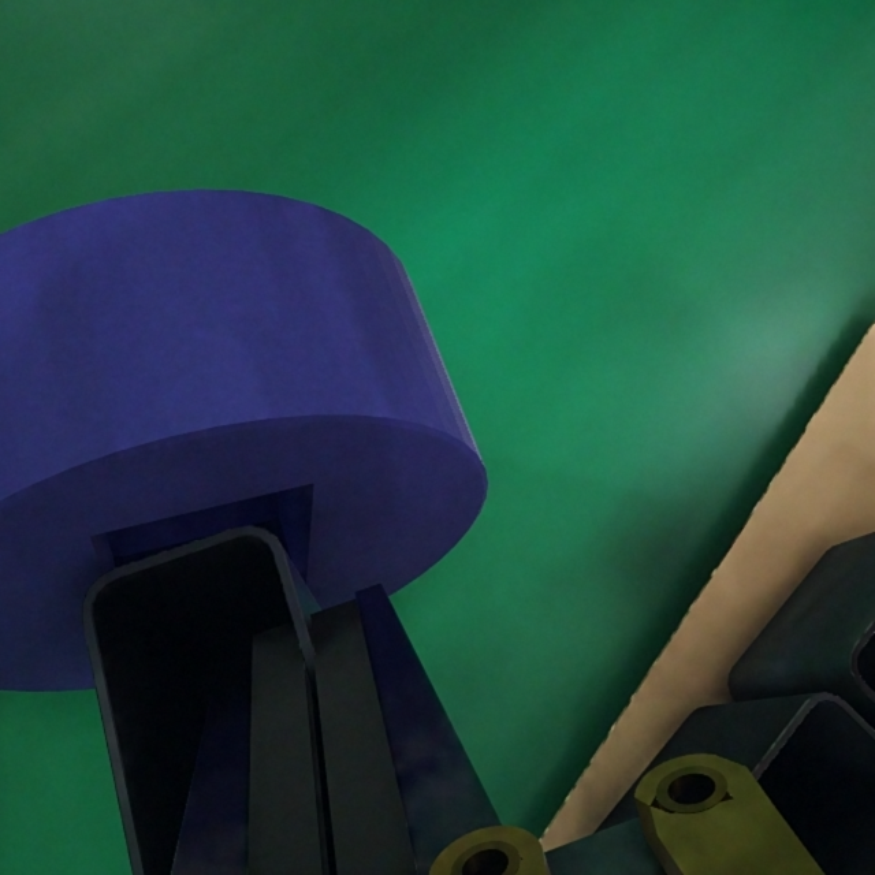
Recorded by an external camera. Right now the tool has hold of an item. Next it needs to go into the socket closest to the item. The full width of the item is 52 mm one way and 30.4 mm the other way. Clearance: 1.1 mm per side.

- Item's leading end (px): x=218, y=595
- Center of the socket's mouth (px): x=214, y=578
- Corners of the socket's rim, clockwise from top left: x=89, y=536, x=313, y=483, x=304, y=608, x=133, y=654
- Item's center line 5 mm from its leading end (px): x=225, y=622
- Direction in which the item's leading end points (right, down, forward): [-0.32, -0.85, 0.41]
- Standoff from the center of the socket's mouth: 2 mm
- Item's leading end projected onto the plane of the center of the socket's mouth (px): x=215, y=584
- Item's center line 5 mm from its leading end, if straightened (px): x=225, y=622
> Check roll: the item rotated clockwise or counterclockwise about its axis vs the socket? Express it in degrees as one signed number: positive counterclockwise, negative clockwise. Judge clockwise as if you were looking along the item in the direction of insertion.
12
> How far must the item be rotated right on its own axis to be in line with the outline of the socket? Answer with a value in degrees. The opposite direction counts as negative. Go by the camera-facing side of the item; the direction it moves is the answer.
12
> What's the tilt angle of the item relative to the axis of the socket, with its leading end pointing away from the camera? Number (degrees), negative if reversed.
-1
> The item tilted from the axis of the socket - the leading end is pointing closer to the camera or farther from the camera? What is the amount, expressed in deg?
Closer, 1°
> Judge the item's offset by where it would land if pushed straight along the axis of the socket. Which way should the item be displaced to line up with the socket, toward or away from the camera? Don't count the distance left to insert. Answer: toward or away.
toward
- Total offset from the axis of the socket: 3 mm
